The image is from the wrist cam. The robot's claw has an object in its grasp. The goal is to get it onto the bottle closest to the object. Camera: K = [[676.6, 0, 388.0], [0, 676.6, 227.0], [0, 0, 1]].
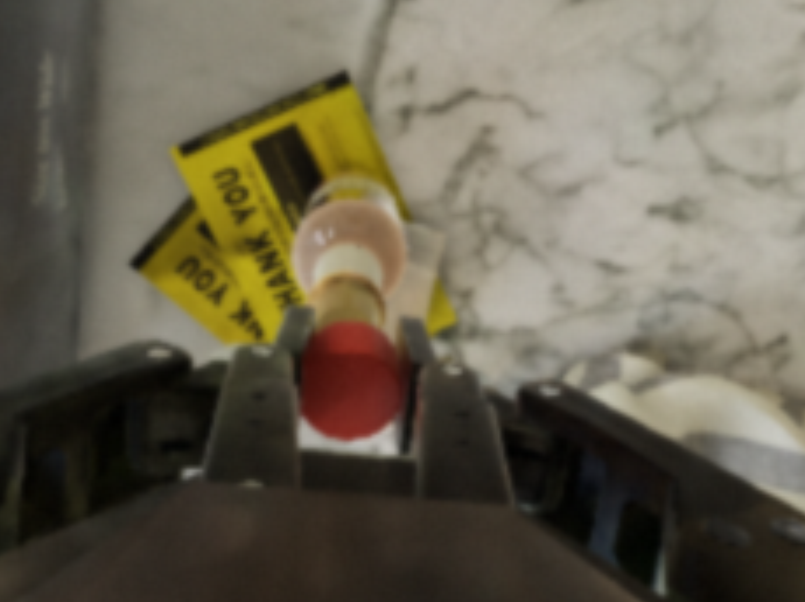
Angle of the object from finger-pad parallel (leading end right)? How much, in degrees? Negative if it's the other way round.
-1

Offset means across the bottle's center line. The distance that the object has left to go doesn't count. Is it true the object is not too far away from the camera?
Yes

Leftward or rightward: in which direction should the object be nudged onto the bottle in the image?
Leftward

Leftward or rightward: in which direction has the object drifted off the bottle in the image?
Rightward

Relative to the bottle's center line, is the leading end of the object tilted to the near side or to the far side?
near side

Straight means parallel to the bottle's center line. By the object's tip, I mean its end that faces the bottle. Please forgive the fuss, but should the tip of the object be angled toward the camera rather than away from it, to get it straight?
No

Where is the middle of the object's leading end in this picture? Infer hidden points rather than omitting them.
x=350, y=363

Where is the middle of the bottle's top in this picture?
x=344, y=334

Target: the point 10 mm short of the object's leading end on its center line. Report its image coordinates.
x=349, y=386

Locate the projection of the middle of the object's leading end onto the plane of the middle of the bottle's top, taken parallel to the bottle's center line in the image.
x=351, y=312
